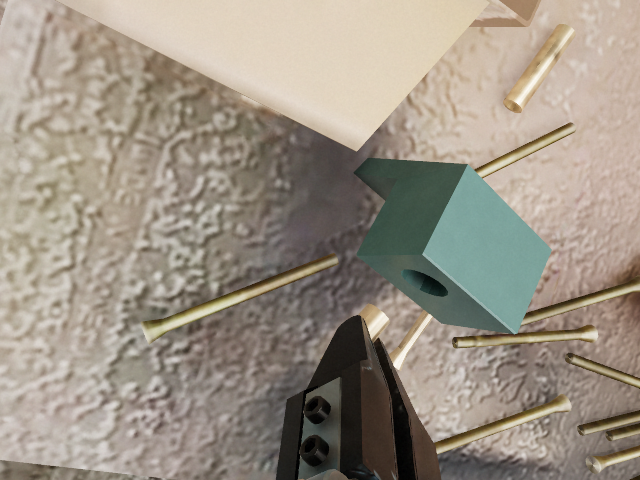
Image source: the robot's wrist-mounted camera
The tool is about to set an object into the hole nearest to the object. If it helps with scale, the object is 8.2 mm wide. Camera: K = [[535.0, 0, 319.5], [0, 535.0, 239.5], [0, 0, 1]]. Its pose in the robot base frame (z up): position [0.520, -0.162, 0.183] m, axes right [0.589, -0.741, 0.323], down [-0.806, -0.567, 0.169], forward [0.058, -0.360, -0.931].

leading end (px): (378, 313)
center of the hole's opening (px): (424, 283)
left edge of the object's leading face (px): (366, 304)
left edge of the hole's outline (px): (400, 271)
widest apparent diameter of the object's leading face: 30 px
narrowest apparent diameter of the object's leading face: 8 px
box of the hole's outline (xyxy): [401, 269, 447, 296]
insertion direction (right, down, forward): [0.48, -0.82, 0.31]
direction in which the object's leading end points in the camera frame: [0.65, -0.69, 0.30]
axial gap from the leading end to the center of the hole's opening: 11.2 mm
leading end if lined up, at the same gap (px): (406, 318)
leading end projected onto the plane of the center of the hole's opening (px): (395, 280)
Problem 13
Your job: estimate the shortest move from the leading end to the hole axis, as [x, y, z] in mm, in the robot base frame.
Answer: [3.2, -1.1, 11.5]
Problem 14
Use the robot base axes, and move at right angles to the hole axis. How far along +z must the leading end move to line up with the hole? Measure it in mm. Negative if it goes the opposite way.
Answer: 11.5
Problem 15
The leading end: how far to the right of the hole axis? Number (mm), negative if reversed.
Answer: -7.5
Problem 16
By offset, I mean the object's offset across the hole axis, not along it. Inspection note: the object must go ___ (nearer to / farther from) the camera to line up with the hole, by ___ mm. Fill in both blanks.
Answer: Nearer to, 9.4 mm
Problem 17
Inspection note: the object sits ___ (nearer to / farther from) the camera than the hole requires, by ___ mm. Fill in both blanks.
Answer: Farther from, 9.4 mm
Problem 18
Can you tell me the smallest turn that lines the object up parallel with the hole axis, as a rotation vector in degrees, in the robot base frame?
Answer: [3, 5, 11]
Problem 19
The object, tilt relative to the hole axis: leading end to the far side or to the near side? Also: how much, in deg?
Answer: 2 deg to the far side
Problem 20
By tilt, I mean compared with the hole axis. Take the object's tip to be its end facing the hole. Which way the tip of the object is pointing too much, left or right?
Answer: It points too much to the right.
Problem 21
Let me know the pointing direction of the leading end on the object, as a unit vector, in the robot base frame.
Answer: [0.96, -0.20, -0.19]
